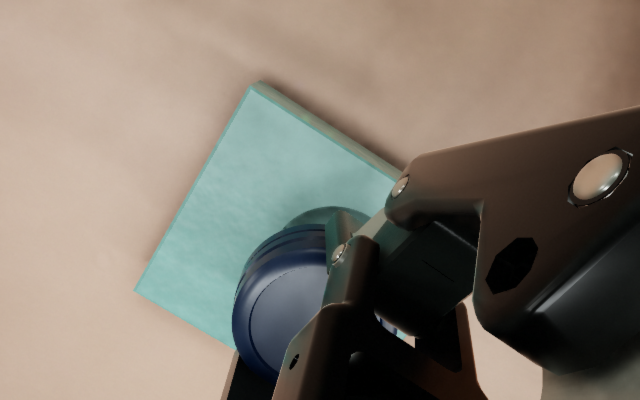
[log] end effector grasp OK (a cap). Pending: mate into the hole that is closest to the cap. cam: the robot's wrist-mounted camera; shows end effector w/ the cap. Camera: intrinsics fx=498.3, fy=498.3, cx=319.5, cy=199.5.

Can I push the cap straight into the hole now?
No. Tilt the cap's back end 7.5° to the left and 3.4° away from the viewer, pivoting on its leading end. Move the cap 5.3 mm to the right and 5.1 mm away from the viewer. Then guide it straight in.
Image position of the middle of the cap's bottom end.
[313, 293]
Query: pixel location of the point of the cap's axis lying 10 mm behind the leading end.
[314, 309]
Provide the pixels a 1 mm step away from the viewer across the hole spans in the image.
2.5
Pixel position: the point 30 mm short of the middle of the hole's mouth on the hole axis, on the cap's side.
[327, 310]
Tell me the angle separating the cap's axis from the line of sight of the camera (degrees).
27.3°
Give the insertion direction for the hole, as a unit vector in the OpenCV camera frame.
[0.09, -0.32, 0.94]
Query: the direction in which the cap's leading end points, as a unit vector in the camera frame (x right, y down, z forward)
[-0.05, -0.29, 0.96]
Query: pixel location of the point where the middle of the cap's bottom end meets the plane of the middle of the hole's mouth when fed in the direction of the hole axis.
[321, 251]
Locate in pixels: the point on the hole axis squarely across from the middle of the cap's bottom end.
[327, 310]
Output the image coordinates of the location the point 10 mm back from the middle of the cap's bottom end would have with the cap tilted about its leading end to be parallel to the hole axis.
[309, 310]
